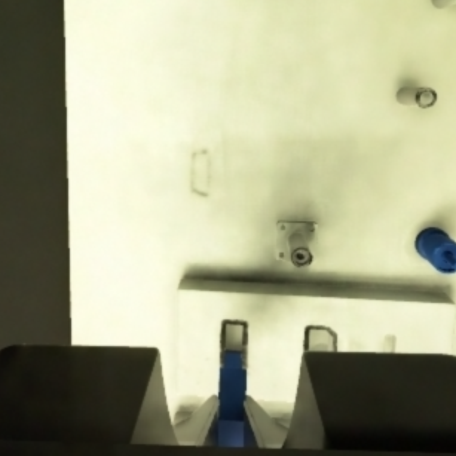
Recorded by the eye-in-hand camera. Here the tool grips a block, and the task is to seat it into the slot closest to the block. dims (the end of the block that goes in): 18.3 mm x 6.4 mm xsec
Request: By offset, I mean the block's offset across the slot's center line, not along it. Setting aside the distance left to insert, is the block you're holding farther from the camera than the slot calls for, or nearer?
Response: Nearer
